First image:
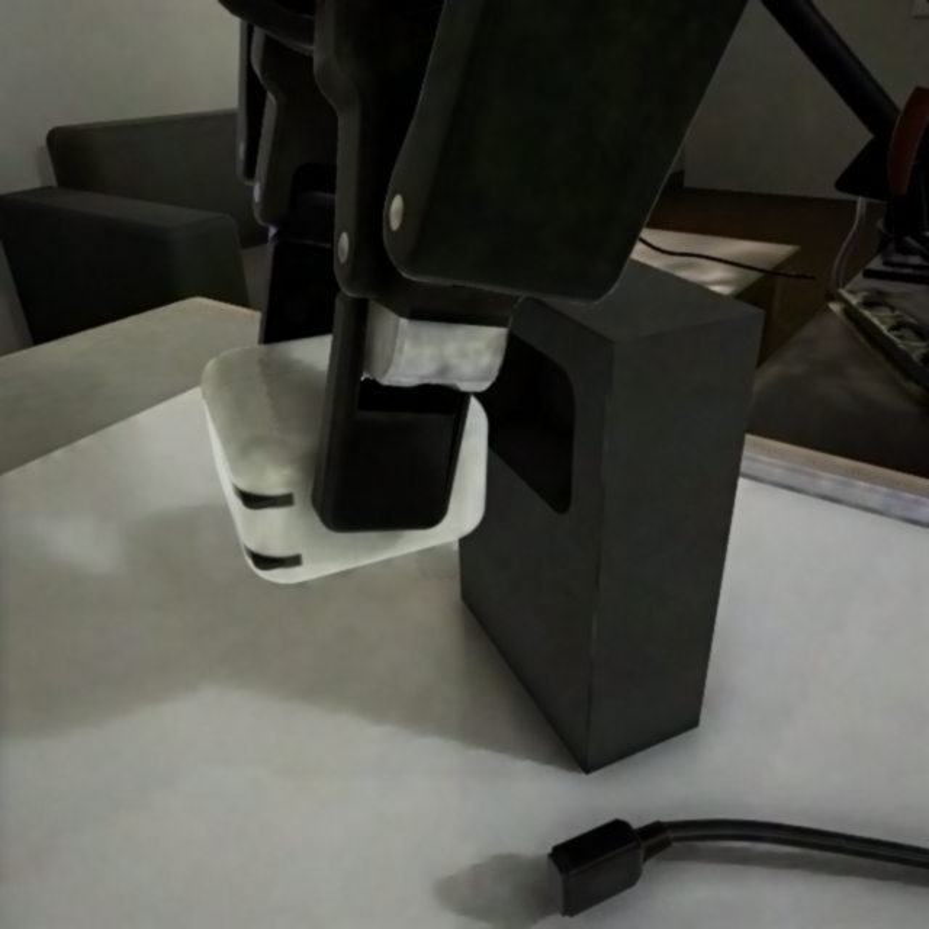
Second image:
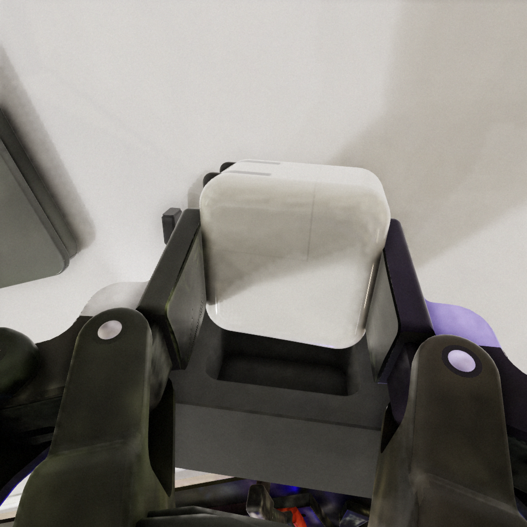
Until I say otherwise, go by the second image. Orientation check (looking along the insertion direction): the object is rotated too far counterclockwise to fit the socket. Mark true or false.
False

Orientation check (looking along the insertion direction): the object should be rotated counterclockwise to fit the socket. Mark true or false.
True

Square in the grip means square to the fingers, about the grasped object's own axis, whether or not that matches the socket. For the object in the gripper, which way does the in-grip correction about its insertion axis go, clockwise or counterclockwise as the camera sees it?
counterclockwise

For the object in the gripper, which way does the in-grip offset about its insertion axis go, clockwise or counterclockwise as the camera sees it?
clockwise
